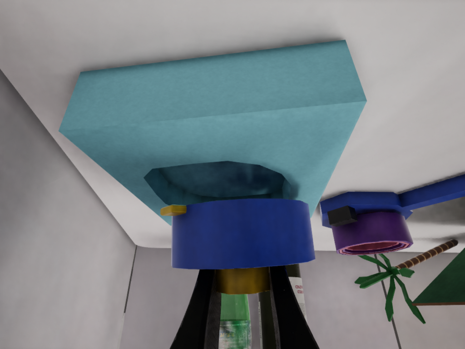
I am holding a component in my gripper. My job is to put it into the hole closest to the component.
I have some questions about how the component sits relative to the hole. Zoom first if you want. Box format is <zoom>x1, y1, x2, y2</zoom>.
<zoom>60, 59, 350, 349</zoom>
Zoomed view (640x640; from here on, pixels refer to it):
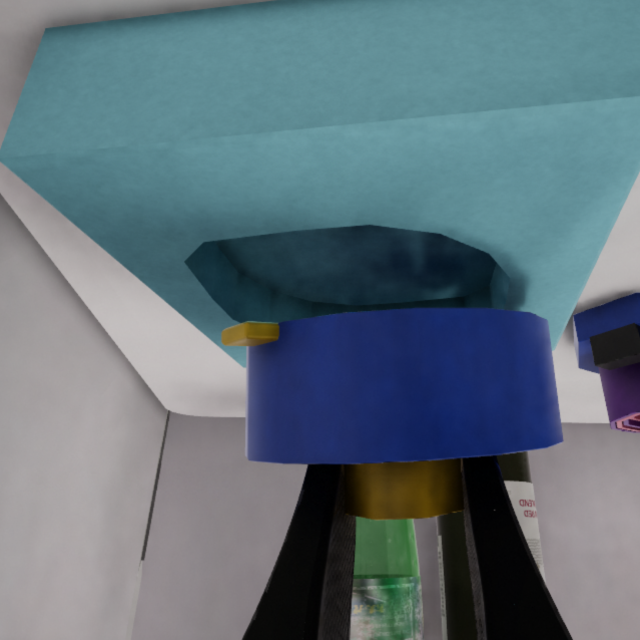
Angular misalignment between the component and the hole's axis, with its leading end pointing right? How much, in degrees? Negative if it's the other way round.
-1.9
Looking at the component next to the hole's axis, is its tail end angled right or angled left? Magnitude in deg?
Right, 1.9°
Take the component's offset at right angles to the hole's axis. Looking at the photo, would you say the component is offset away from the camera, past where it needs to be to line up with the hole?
Yes
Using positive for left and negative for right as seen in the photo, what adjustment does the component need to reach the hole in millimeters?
+8 mm
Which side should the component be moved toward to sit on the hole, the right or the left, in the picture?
left
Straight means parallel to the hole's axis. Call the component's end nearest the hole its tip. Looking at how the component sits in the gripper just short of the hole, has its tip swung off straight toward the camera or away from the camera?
Its tip has swung 12.7° toward the camera.
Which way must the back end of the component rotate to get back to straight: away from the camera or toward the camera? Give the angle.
Toward the camera, 12.7°
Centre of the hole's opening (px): x=361, y=300
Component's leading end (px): x=395, y=333
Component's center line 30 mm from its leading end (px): x=403, y=463
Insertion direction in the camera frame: [-0.02, -0.88, 0.47]
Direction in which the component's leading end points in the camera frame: [-0.05, -0.96, 0.26]
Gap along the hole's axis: 8 mm
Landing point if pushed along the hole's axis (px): x=394, y=301
